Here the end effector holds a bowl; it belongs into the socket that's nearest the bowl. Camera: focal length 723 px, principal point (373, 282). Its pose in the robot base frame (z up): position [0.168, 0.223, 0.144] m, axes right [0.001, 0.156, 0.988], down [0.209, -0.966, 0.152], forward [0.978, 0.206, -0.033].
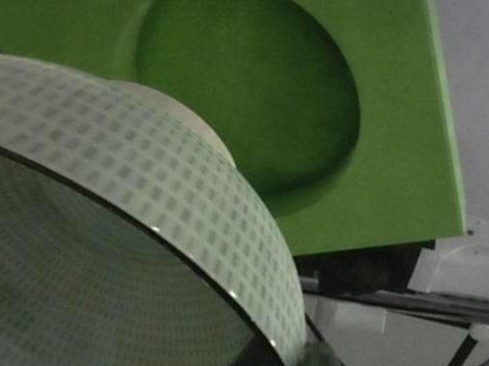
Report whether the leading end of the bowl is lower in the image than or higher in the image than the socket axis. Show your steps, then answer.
Leading end at (149, 163), socket at (234, 110)
Gap along the axis ≈ 60.2 mm
Pushed straight in, it lands at (219, 78)
Its miss has a component of 31.8 px toward the top of the picture
Scale that way ≈ 3.05 px/mm
Offset = 31.8 / 3.05 = 10.4 mm
Final answer: Higher
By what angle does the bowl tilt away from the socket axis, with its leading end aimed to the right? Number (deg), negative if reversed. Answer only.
7
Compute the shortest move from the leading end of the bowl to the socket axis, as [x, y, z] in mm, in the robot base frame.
[7.4, -6.7, 4.9]
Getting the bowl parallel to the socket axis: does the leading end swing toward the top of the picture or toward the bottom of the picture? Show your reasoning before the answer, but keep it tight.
Leading end at (149, 163)
50 mm back along its center line: (43, 318)
If it were straight, that would be at (52, 279)
The difference has a component of 48.6 px toward the bottom of the picture
At about 4.28 px/mm, that's 48.6 / 4.28 = 11.4 mm
Its rear end leans asin(11.4 / 50) = 13° that way, so its leading end points toward the top of the picture
Final answer: Down
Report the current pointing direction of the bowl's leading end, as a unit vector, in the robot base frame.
[0.47, 0.88, 0.09]
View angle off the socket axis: 28°
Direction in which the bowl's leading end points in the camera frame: [0.23, -0.73, 0.64]
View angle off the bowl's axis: 49°
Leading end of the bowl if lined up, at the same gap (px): (171, 201)
